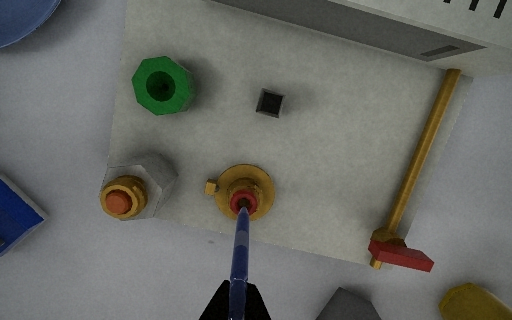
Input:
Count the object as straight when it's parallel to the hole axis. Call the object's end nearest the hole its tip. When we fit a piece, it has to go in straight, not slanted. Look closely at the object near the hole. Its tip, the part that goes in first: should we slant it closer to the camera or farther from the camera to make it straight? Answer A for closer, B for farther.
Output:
B

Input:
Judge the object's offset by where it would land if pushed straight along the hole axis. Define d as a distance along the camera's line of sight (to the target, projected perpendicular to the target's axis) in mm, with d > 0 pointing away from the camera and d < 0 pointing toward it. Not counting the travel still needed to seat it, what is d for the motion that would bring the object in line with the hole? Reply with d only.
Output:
-2.0

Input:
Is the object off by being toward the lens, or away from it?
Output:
Away from the lens, 2.0 mm.
